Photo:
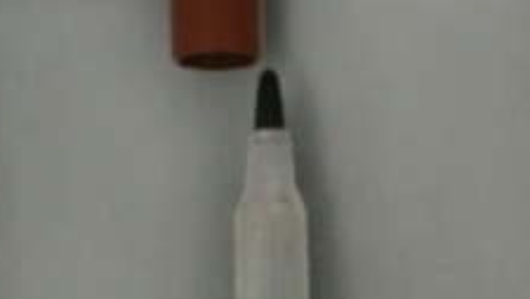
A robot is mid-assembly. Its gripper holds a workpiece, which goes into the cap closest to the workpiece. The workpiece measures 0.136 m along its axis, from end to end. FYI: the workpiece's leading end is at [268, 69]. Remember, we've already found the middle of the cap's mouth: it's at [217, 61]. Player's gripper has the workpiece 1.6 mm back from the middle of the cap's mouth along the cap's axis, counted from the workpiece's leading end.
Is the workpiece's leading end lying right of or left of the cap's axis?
Right

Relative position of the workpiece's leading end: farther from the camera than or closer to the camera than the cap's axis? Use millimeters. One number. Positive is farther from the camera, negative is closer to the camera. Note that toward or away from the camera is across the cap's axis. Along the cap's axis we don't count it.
-2.9

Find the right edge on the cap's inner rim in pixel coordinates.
[256, 61]

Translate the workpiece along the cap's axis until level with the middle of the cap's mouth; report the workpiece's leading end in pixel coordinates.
[268, 55]
